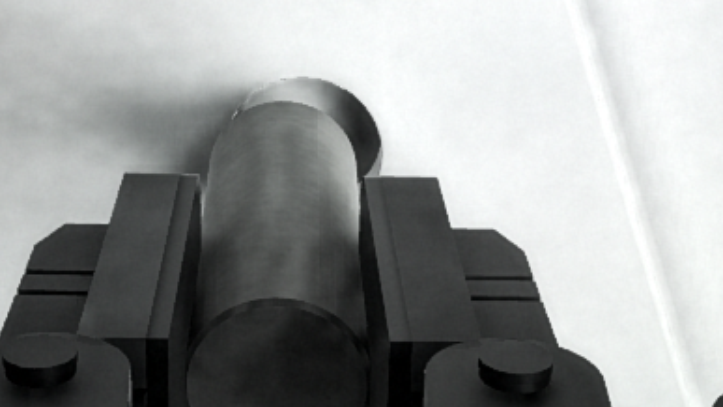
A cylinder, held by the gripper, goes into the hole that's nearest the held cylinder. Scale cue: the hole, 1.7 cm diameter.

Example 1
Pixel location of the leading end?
(282, 168)
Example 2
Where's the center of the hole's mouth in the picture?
(303, 152)
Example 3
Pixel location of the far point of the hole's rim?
(289, 224)
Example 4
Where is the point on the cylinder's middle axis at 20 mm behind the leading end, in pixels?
(280, 243)
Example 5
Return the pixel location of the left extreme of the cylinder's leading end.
(210, 156)
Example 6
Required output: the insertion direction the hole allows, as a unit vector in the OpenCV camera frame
[0.07, -0.35, 0.93]
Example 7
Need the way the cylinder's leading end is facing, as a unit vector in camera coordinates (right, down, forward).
[0.01, -0.39, 0.92]
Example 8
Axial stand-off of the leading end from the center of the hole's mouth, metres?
0.0033 m
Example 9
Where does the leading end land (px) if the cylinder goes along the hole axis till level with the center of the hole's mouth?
(284, 158)
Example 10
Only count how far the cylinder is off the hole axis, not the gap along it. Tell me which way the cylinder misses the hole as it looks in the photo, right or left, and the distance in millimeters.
Left, 1.9 millimeters
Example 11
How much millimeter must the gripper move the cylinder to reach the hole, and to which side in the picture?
1.9 mm to the right
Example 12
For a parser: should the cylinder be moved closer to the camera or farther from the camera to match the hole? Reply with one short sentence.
It should be moved closer to the camera.
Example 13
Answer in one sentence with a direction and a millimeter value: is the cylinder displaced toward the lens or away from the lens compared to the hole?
It is displaced 1.1 mm away from the lens.
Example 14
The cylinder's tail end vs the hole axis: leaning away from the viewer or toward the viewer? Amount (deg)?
2 deg away
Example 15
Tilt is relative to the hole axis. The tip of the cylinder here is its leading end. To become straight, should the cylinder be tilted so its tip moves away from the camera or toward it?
It should be tilted so its tip moves away from the camera.
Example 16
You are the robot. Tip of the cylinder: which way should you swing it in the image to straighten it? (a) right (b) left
a
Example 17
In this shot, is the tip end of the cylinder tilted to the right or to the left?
It's tilted to the left.
